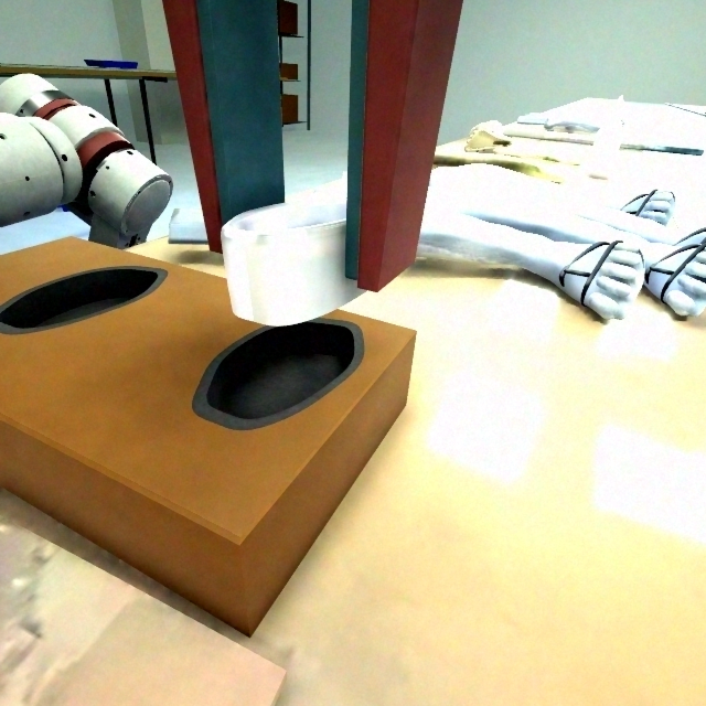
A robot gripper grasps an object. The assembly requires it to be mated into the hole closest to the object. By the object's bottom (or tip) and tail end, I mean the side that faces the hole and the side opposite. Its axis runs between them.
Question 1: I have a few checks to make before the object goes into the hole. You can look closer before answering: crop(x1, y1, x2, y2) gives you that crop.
crop(80, 170, 450, 540)
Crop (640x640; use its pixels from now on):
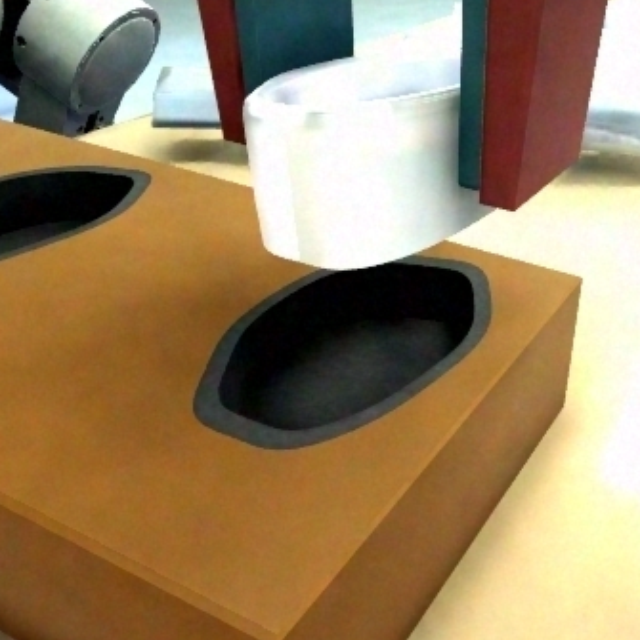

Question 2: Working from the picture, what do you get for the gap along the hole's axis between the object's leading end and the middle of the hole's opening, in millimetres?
23 mm

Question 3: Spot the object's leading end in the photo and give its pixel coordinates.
(403, 189)

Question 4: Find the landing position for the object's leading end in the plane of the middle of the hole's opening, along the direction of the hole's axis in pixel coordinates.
(401, 330)

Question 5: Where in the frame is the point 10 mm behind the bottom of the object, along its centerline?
(401, 116)

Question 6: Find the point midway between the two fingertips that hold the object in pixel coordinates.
(400, 131)

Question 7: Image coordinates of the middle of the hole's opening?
(357, 329)

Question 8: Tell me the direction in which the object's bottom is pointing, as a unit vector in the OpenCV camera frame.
[-0.03, 0.84, 0.53]

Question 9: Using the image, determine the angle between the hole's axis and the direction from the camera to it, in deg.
58 degrees

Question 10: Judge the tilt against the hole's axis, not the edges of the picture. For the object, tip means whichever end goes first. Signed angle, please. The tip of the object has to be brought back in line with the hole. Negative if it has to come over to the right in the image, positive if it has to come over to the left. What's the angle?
2°

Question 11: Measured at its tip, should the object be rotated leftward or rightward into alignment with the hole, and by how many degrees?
Leftward, 2°
